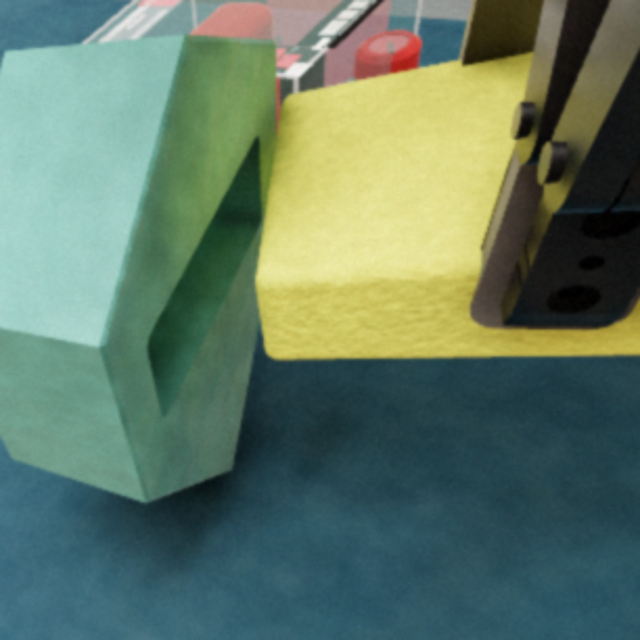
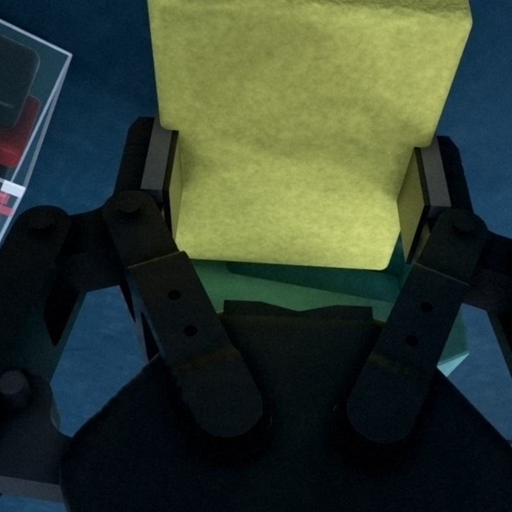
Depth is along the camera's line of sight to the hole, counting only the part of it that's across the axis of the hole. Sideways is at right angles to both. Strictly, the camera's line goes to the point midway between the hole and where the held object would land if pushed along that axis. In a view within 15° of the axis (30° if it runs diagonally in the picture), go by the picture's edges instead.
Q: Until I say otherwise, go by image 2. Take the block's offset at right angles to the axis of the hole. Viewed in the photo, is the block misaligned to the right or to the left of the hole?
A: Left
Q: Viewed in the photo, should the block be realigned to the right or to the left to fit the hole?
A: Right
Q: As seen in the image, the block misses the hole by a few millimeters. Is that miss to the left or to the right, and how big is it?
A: To the left, 18 mm
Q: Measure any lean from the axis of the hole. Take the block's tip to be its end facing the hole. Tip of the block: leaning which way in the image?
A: Right
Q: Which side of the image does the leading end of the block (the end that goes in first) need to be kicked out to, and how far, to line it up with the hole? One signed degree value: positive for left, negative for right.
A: 10°
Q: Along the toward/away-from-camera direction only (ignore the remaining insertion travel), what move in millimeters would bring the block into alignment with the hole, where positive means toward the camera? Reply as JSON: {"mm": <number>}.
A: {"mm": -7}
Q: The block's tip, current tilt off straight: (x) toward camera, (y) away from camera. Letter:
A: y
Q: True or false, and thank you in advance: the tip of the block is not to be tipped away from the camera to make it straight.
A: True
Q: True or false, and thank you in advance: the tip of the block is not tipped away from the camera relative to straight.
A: False
